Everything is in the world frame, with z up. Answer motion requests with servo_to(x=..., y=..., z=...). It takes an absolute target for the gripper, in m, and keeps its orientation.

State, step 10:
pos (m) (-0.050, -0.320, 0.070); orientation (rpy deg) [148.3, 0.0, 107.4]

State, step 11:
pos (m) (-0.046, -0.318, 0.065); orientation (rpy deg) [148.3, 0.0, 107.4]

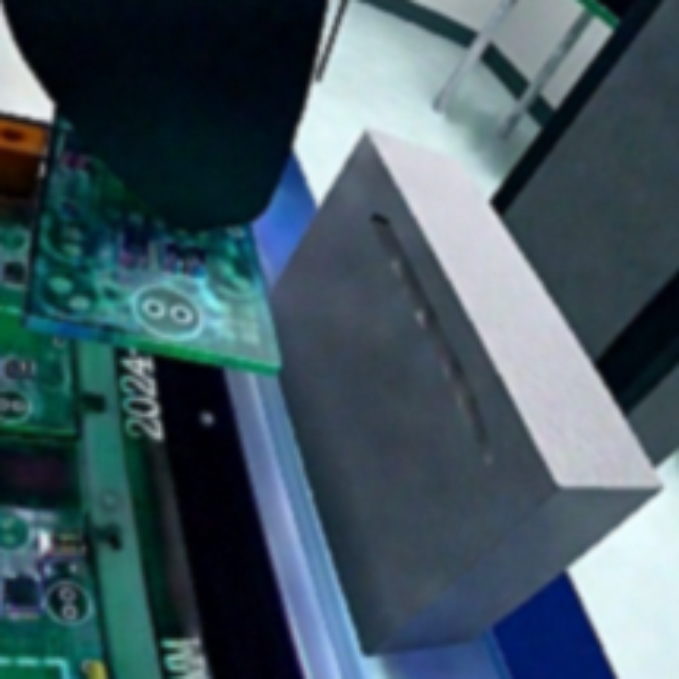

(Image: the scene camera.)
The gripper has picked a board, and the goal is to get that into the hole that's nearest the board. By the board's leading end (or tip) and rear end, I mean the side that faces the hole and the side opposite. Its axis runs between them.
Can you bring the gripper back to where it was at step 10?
servo_to(x=-0.050, y=-0.320, z=0.070)
